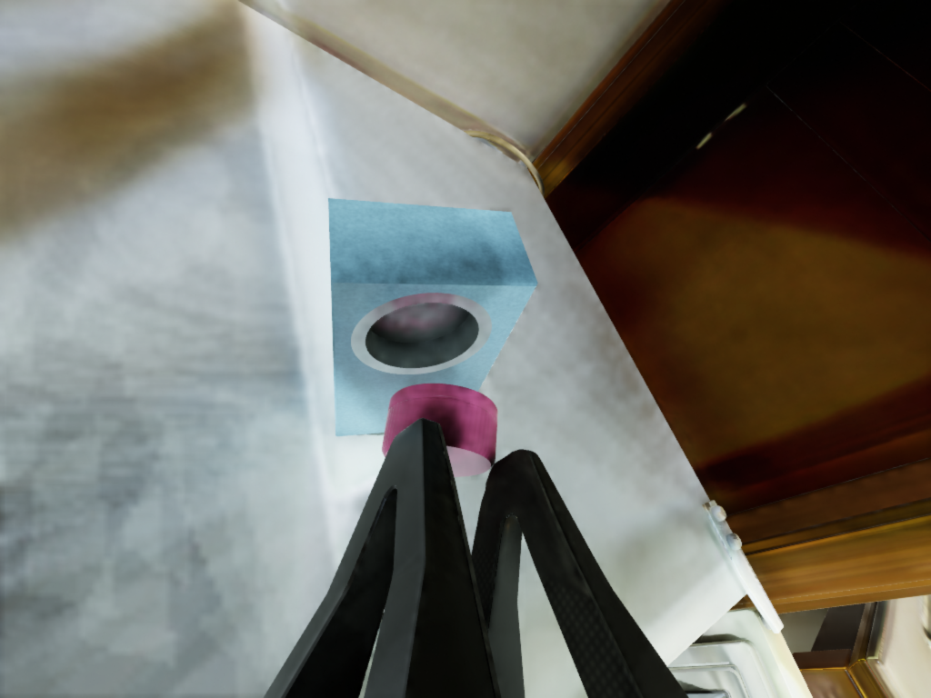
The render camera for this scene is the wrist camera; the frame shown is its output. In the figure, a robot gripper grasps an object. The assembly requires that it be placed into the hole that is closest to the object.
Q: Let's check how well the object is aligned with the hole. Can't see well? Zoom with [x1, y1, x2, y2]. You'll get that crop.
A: [320, 230, 570, 480]
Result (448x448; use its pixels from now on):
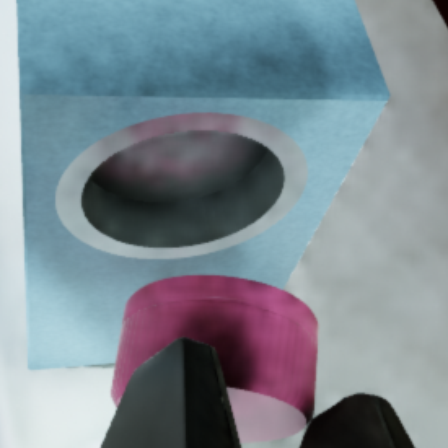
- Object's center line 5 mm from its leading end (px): (218, 347)
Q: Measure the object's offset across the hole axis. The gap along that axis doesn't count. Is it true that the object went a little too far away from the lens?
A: Yes
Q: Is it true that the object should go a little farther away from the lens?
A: No
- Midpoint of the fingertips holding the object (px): (267, 384)
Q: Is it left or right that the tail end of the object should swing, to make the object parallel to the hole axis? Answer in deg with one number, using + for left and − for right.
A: -15
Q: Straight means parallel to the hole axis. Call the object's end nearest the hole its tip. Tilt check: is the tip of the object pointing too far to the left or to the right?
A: right
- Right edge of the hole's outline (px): (284, 178)
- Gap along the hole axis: 15 mm
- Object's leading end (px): (222, 317)
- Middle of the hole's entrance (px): (185, 195)
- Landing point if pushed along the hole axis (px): (207, 236)
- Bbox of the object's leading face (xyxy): [125, 273, 318, 353]
